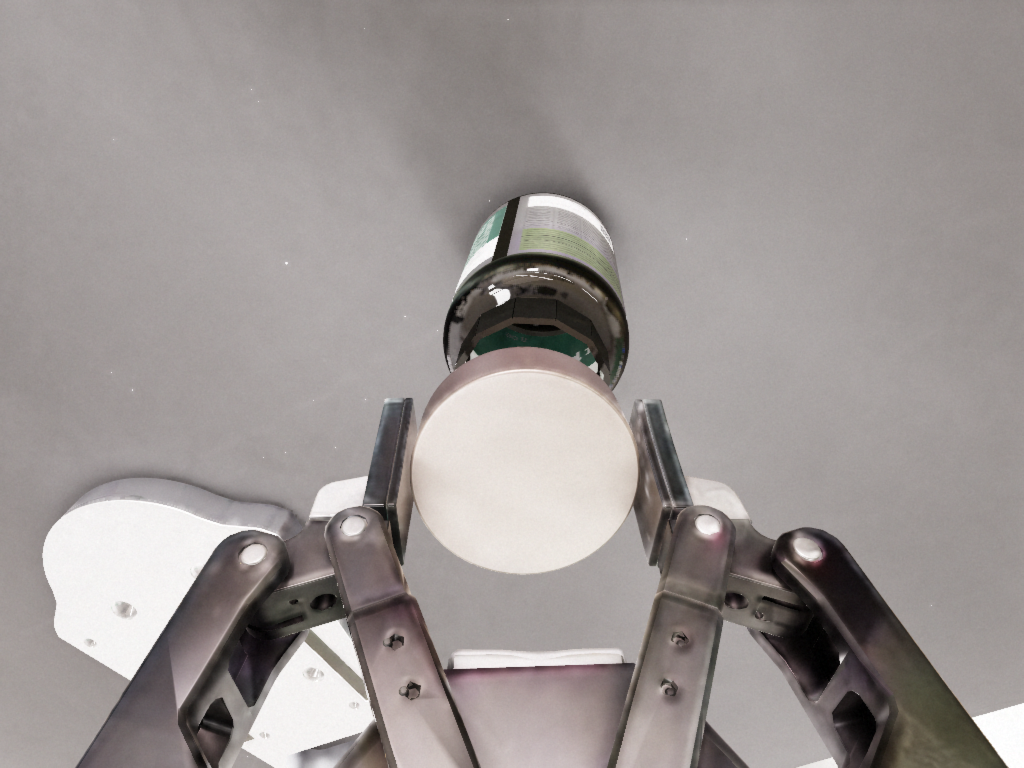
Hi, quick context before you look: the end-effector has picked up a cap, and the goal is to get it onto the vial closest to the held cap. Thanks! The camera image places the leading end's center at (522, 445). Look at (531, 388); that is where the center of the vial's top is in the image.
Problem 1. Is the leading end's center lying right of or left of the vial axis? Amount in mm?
Left, 1.0 mm

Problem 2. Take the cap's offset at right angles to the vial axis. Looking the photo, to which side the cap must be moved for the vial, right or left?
Right

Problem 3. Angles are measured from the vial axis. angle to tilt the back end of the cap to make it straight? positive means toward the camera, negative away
-10°

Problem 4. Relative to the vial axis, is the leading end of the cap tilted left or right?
Left

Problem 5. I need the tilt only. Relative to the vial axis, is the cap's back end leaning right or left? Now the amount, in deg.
Right, 4°

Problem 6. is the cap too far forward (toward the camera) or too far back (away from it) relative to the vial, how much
too far forward, 1.8 mm

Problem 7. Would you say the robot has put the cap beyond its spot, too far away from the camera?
No

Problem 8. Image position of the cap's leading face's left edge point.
(418, 439)

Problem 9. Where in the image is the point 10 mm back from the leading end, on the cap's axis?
(524, 463)

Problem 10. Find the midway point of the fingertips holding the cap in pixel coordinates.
(521, 416)

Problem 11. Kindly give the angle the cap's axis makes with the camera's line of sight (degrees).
26°

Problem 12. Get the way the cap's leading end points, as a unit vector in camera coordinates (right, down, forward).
[-0.02, -0.35, 0.94]

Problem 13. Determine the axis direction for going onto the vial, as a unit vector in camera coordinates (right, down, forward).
[0.07, -0.50, 0.86]

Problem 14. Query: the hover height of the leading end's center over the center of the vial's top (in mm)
32.8 mm

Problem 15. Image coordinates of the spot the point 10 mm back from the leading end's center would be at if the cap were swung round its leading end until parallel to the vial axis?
(520, 469)

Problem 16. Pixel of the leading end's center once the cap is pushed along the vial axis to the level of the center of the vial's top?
(528, 382)

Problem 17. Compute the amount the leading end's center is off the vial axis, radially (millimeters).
2.1 mm
